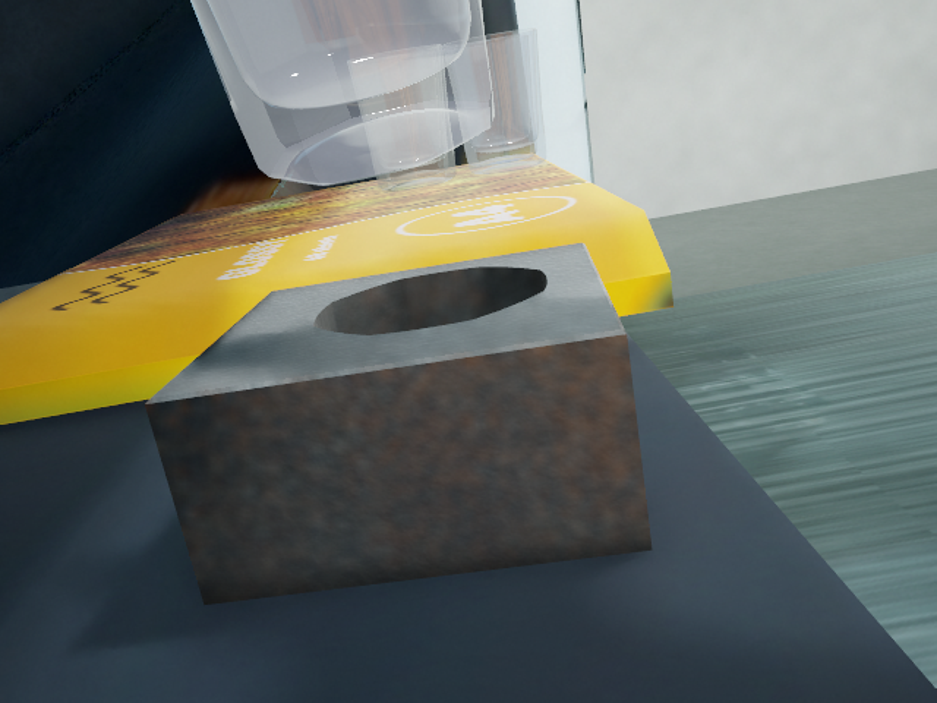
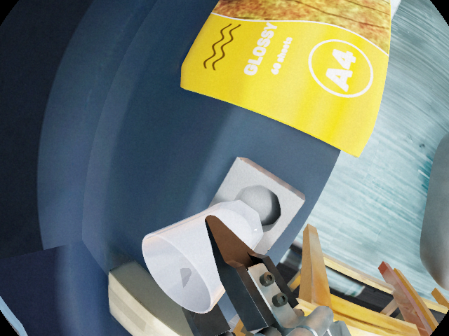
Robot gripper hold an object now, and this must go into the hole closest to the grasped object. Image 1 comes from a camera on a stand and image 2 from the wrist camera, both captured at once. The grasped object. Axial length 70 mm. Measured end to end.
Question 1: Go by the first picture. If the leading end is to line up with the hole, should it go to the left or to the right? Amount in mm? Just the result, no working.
3.4 mm right

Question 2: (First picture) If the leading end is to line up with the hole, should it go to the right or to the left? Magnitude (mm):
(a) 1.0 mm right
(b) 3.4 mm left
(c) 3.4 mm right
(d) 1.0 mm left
c

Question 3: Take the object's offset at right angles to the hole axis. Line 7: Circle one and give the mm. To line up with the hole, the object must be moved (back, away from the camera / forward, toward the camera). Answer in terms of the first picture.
Back, away from the camera, 7.0 mm

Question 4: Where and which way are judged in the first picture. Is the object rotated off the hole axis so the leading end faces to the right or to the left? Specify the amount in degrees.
5° right

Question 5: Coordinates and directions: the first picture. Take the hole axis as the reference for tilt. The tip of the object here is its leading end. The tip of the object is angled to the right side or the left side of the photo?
It is angled to the right side.

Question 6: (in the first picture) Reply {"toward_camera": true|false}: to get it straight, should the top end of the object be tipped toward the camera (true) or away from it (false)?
{"toward_camera": false}

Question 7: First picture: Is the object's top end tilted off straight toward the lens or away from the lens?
Toward the lens, 13 degrees.
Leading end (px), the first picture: (383,143)
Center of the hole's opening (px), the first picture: (431,296)
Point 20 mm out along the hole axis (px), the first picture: (412,193)
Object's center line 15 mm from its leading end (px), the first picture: (359,56)
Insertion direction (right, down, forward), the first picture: [0.17, 0.94, 0.29]
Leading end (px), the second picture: (238,224)
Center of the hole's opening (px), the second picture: (255,209)
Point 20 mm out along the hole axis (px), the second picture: (249,215)
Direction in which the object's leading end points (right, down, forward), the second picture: [0.54, -0.18, 0.82]
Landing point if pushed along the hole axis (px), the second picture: (249,214)
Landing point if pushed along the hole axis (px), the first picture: (415,308)
